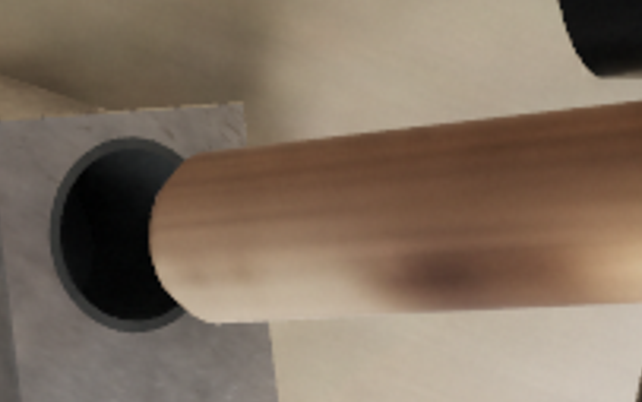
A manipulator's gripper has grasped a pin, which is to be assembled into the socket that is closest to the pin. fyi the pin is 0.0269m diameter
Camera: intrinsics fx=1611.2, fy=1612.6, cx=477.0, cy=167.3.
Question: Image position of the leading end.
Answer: (196, 238)

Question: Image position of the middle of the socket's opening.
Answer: (136, 234)

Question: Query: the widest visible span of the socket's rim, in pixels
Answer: 172 px

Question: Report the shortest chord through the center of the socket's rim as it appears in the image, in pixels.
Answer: 147 px

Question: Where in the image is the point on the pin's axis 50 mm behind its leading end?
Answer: (467, 216)

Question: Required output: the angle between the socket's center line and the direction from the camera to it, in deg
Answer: 33°

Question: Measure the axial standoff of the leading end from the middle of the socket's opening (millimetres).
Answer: 17.3 mm

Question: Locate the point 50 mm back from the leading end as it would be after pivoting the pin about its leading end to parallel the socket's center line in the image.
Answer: (412, 218)

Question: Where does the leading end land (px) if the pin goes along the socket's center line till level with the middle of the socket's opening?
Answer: (135, 244)

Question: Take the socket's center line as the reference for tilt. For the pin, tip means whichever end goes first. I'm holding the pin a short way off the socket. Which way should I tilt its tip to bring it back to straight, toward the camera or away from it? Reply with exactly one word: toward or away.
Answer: away

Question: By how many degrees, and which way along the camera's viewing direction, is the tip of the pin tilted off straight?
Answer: 14° toward the camera
